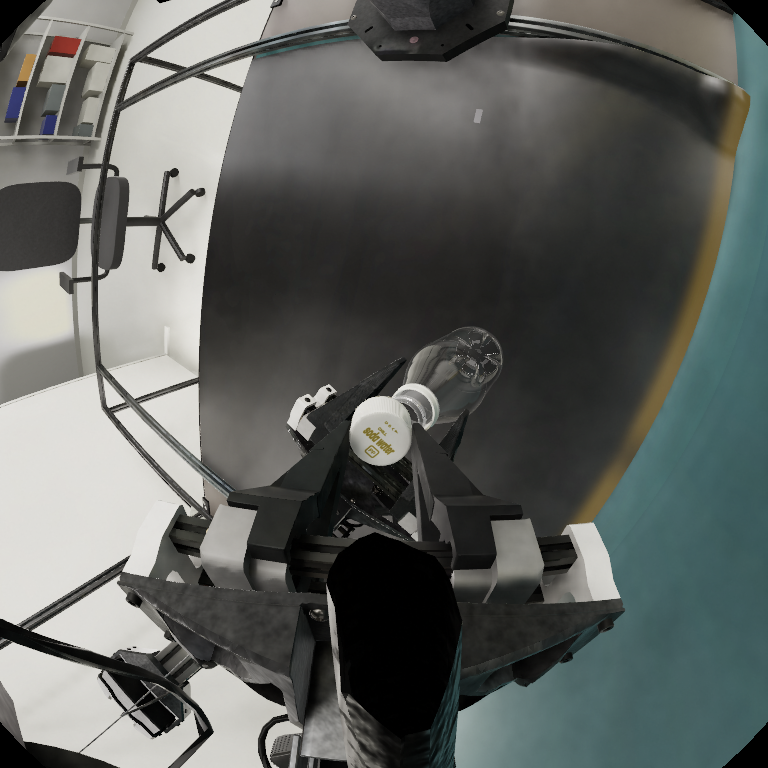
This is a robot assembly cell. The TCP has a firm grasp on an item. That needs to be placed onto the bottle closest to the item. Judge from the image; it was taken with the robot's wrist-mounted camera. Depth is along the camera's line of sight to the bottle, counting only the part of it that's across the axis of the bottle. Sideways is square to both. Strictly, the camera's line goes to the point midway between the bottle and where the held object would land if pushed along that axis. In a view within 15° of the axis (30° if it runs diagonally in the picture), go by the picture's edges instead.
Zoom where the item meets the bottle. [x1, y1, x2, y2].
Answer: [320, 350, 450, 480]
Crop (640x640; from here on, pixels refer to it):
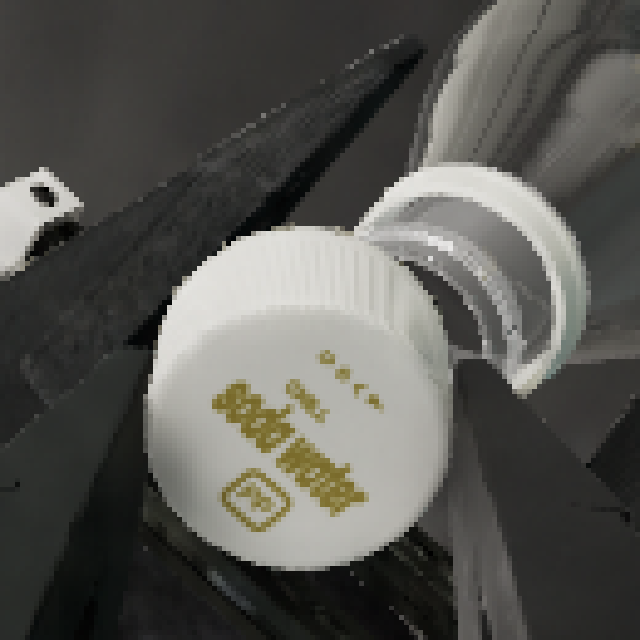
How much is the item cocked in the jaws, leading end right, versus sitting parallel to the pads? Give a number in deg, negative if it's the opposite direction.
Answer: 0.3
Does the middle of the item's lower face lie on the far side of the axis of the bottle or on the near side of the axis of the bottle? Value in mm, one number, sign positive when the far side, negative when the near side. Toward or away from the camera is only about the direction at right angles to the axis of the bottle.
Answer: -6
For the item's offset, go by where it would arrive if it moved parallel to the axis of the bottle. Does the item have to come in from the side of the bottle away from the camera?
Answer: No
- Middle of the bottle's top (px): [398, 344]
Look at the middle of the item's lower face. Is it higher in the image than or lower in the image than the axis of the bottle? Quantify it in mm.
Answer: Higher, 5 mm
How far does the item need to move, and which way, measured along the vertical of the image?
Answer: 5 mm toward the bottom
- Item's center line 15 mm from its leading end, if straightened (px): [232, 416]
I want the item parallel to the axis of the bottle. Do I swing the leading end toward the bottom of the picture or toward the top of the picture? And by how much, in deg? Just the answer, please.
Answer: Down, 19.3°
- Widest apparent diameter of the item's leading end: 293 px
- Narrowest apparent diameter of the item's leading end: 262 px
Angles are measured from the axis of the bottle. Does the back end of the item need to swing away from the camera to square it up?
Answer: Yes
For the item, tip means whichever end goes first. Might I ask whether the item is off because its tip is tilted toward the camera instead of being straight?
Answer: No
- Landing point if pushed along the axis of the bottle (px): [401, 283]
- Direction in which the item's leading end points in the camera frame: [0.02, -0.33, 0.94]
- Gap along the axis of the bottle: 25 mm
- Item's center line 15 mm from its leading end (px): [298, 428]
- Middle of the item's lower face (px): [303, 360]
